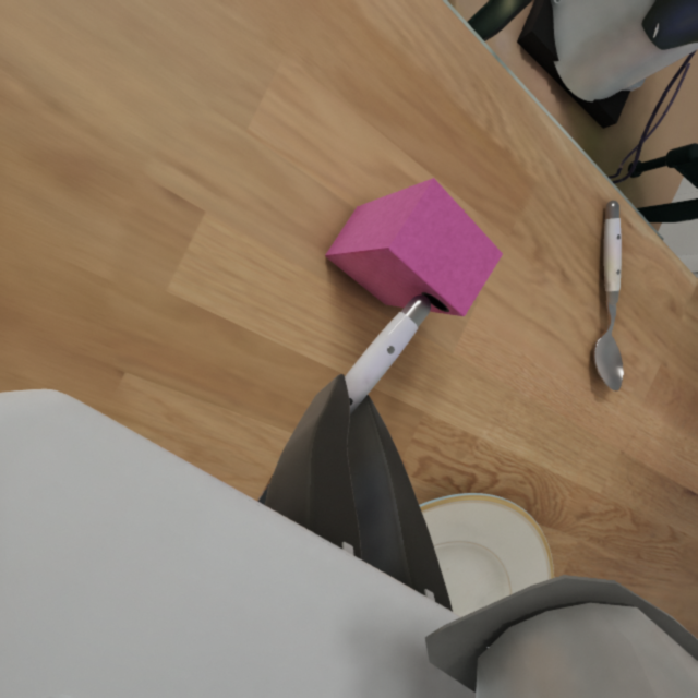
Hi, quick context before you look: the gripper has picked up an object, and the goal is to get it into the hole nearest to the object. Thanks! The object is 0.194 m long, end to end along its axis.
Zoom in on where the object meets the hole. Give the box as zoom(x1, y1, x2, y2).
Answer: zoom(350, 240, 500, 390)
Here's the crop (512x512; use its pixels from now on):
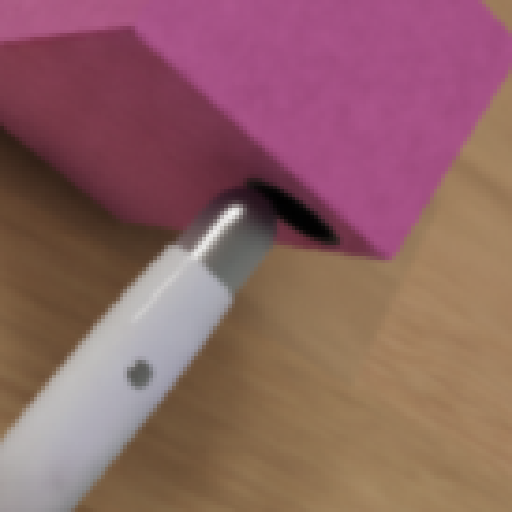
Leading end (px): (263, 196)
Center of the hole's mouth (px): (292, 212)
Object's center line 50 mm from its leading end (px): (54, 453)
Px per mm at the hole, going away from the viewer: 1.9
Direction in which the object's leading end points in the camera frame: [0.63, -0.77, 0.10]
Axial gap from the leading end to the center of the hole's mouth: 1 mm
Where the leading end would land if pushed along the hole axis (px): (268, 188)
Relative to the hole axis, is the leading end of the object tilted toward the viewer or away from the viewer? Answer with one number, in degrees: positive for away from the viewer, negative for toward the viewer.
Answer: +2
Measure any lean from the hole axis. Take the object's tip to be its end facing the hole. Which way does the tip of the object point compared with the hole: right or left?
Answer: Right
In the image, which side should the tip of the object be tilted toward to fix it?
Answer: Left
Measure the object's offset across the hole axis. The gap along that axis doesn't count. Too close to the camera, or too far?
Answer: Too close.
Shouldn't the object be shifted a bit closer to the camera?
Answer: No
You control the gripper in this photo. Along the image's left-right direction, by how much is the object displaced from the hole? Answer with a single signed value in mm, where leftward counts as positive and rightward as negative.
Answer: +5 mm
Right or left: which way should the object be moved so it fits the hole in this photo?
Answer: right
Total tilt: 7°
